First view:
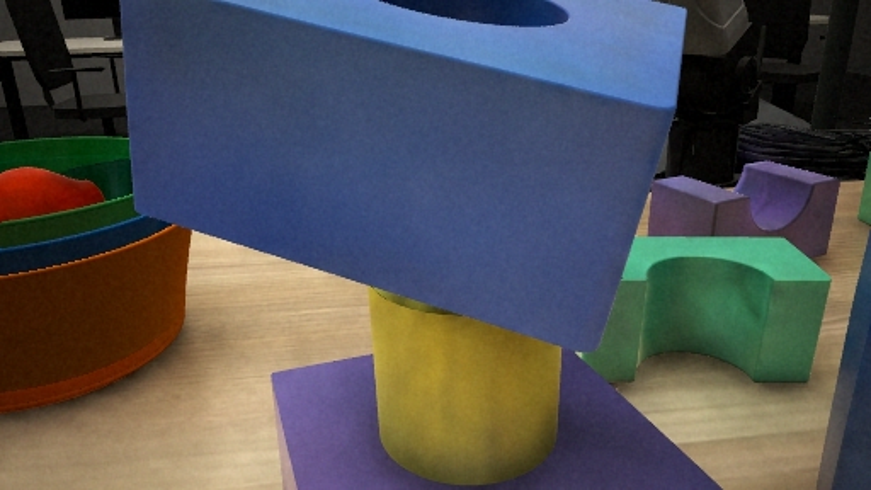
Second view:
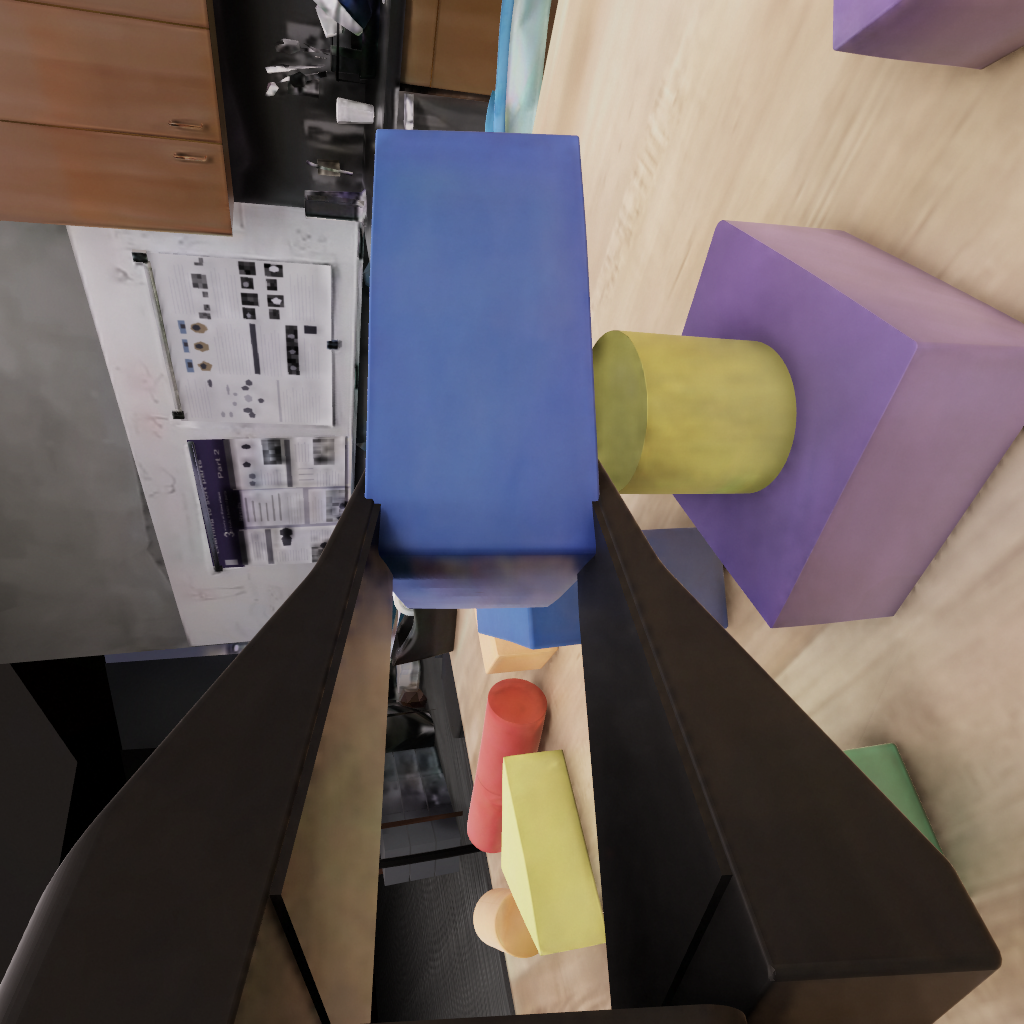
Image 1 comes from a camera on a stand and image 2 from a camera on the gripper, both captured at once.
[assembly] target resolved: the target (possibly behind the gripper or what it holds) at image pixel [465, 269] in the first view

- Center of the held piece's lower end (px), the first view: (428, 186)
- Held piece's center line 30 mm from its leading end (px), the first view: (453, 31)
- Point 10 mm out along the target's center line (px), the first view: (465, 220)
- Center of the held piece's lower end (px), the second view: (562, 413)
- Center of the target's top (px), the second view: (608, 413)
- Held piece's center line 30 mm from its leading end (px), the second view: (423, 413)
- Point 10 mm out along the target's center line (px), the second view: (568, 413)
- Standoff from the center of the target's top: 15.1 mm
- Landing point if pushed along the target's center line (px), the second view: (625, 412)
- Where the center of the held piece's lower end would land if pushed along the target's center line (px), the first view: (430, 258)
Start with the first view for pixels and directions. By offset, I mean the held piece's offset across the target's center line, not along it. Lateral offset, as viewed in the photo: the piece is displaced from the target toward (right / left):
Left
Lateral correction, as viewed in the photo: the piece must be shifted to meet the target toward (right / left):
Right
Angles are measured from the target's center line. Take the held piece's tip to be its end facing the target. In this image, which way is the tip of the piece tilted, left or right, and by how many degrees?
Left, 9.6 degrees
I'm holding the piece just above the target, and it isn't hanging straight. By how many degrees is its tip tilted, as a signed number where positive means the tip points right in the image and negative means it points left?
-9.6°
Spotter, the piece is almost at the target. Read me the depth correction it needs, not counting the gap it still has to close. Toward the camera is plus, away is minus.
+5.6 mm
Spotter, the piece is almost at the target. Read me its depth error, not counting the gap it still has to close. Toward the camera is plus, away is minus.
-5.6 mm
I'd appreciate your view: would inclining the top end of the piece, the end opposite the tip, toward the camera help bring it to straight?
No
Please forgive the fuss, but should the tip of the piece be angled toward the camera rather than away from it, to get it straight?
Yes
